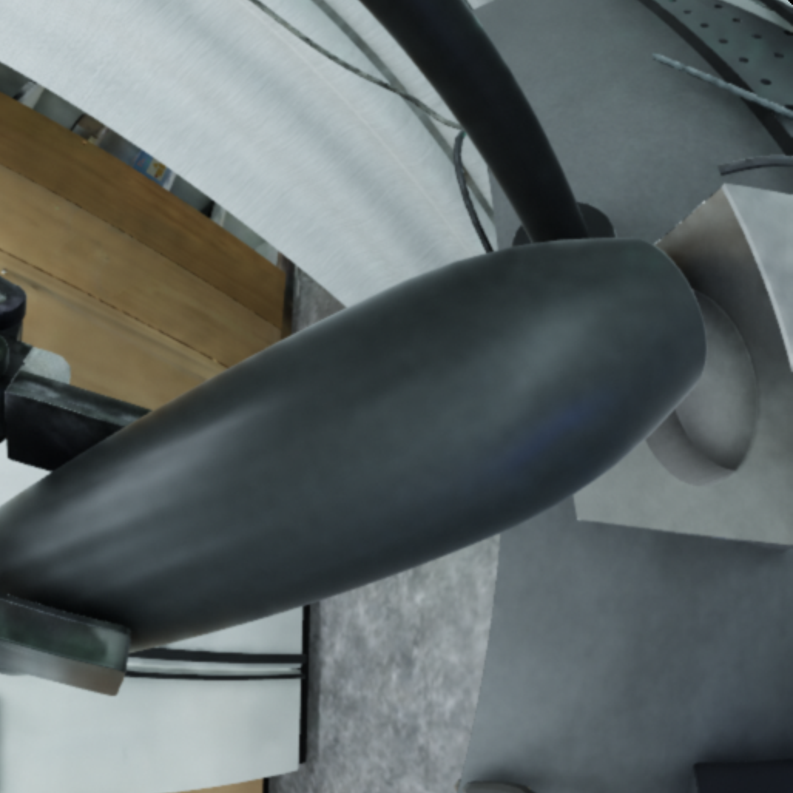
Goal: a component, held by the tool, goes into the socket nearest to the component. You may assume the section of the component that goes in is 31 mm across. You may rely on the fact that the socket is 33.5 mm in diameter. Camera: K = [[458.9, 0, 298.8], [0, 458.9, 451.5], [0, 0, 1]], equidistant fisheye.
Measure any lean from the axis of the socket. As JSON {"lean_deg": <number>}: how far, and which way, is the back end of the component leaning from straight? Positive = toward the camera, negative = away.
{"lean_deg": -11.2}
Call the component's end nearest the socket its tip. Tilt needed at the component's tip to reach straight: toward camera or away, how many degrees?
Away, 11.2°
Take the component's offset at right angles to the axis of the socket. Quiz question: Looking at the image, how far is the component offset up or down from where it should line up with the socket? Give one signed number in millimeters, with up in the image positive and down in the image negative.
+12.6 mm
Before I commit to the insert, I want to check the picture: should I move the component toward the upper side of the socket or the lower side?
Move it toward the lower side in the picture.
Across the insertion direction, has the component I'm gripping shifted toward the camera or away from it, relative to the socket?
It has shifted toward the camera.
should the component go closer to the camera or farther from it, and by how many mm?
farther from the camera, 3.1 mm
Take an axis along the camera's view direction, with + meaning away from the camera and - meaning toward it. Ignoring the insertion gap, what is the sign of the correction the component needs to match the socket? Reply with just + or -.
+
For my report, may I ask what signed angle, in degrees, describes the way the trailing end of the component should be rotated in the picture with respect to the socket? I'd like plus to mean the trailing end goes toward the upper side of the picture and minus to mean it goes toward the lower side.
+12.2°
